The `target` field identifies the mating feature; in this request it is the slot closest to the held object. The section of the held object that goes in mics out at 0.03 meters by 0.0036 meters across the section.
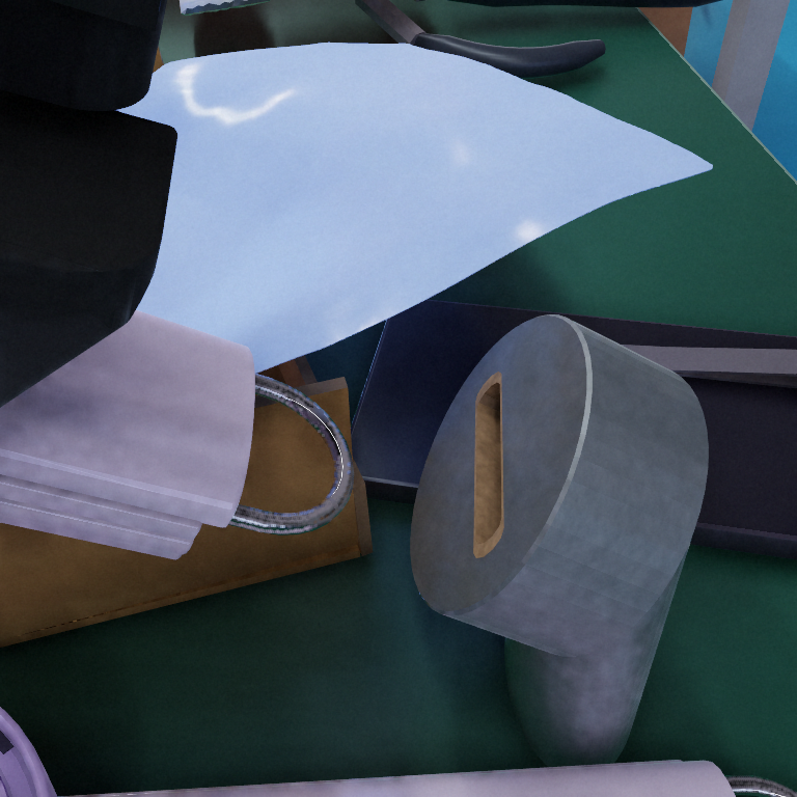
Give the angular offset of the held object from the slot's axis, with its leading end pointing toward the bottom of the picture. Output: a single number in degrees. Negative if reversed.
-6
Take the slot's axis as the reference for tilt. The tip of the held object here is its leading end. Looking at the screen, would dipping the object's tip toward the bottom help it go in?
Yes
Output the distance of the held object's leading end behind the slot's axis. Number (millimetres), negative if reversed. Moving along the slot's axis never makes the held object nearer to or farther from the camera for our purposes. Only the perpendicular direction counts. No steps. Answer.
7.4
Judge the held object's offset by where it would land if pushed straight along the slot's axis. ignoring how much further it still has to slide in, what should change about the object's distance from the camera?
make it closer
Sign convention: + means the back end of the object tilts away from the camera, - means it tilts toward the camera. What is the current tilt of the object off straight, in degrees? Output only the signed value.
-6
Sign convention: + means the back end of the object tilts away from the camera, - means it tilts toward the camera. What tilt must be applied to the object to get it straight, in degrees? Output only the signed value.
+6
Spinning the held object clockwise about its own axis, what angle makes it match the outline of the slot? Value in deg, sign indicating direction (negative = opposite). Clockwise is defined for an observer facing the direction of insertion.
1
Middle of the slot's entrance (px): (488, 458)
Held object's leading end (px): (352, 474)
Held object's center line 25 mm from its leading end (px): (218, 437)
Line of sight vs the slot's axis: 65°
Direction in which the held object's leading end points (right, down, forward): [0.86, 0.28, 0.42]
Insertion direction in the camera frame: [0.87, 0.38, 0.32]
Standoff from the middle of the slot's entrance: 19.6 mm
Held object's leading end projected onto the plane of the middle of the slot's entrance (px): (447, 512)
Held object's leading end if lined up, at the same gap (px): (391, 416)
